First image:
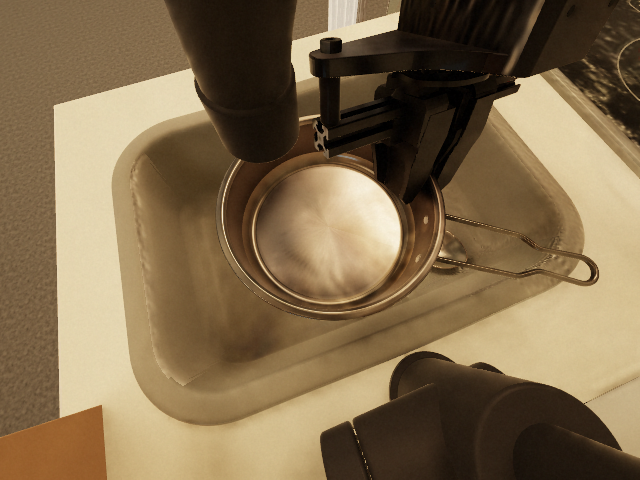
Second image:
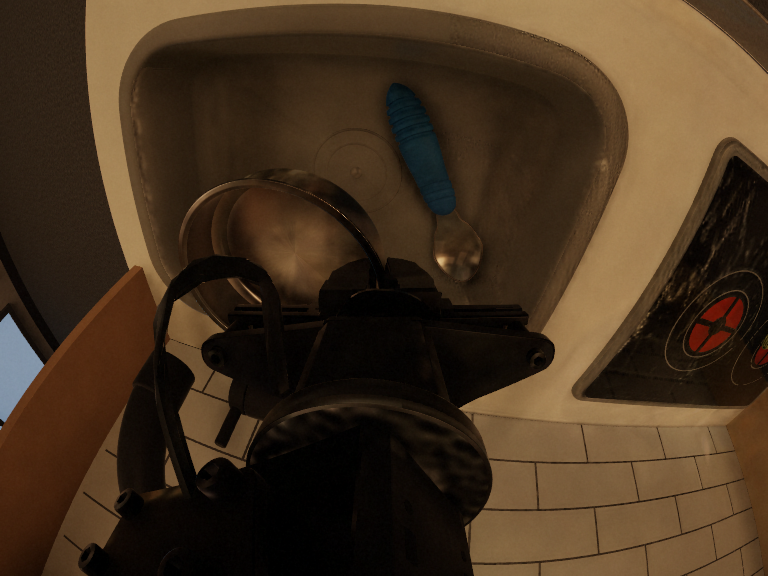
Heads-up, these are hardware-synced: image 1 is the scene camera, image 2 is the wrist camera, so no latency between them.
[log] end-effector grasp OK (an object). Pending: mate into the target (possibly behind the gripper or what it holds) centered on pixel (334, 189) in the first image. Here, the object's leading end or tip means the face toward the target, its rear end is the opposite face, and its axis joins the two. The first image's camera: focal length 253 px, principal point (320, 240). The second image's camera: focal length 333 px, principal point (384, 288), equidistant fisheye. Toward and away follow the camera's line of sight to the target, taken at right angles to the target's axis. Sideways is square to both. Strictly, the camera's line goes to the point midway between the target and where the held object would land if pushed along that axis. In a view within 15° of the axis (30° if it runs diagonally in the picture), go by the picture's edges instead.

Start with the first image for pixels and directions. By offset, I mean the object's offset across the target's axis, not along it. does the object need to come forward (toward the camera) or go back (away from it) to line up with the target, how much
back, 23.8 mm

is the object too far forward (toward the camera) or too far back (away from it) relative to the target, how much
too far forward, 23.8 mm

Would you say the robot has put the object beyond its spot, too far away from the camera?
No

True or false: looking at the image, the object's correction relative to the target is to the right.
True

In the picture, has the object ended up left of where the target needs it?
Yes

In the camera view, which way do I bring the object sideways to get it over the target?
To the right
